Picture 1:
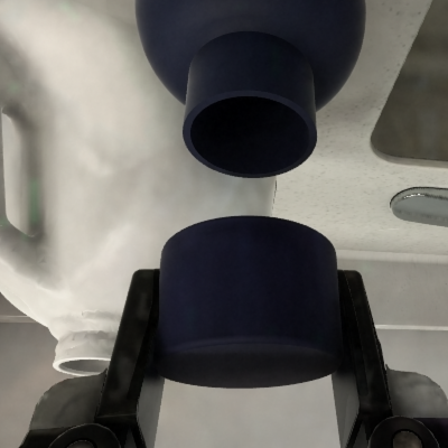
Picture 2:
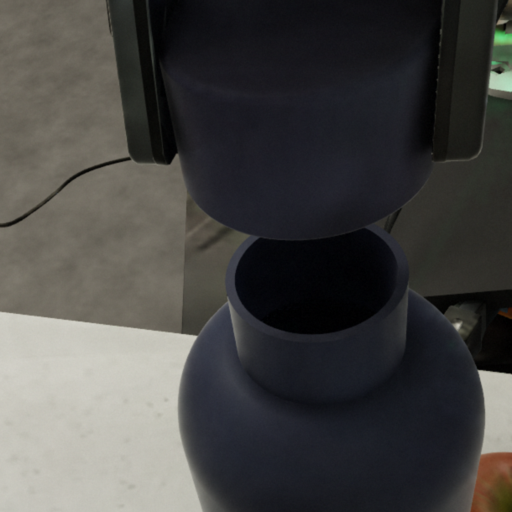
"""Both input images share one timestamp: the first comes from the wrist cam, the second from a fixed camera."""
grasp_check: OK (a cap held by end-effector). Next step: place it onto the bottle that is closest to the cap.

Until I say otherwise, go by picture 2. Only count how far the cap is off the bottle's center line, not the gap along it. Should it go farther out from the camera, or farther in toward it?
Farther out from the camera, 4.1 mm.
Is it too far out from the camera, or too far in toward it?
Too far in toward the camera, 4.1 mm.
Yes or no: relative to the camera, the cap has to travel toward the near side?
No
